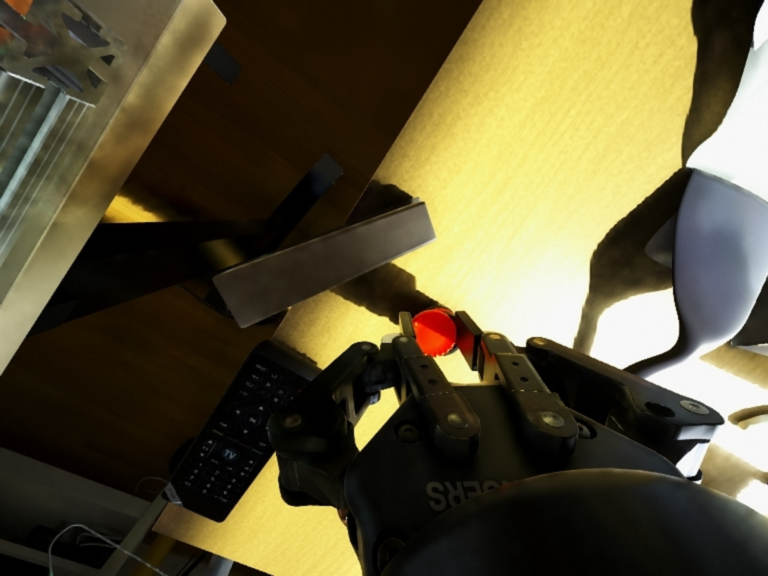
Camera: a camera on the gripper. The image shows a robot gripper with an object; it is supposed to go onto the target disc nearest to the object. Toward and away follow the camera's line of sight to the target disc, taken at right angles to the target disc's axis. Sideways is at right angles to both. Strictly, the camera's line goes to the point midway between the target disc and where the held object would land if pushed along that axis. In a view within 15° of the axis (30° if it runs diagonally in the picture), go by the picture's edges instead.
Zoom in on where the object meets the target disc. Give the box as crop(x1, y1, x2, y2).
crop(380, 270, 500, 390)
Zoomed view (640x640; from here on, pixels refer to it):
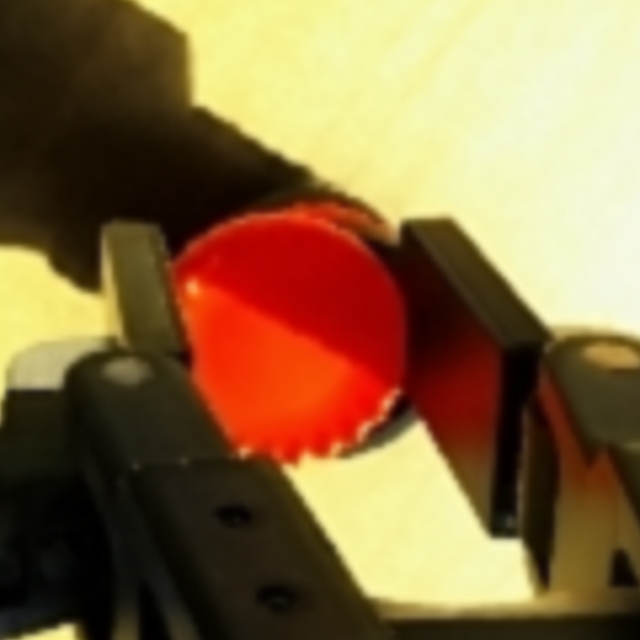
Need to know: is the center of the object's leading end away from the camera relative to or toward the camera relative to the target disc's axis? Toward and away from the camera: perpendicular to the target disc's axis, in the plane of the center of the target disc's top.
toward
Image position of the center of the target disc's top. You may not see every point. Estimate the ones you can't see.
(333, 351)
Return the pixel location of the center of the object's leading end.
(271, 330)
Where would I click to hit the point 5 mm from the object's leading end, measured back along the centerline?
(279, 346)
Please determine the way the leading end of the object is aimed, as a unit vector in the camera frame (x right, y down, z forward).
[-0.01, -0.21, 0.98]
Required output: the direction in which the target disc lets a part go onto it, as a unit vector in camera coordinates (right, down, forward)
[-0.03, -0.27, 0.96]
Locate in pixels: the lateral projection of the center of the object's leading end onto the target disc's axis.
(338, 361)
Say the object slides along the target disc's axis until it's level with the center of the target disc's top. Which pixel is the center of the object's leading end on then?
(267, 321)
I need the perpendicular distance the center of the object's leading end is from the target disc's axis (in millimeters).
10
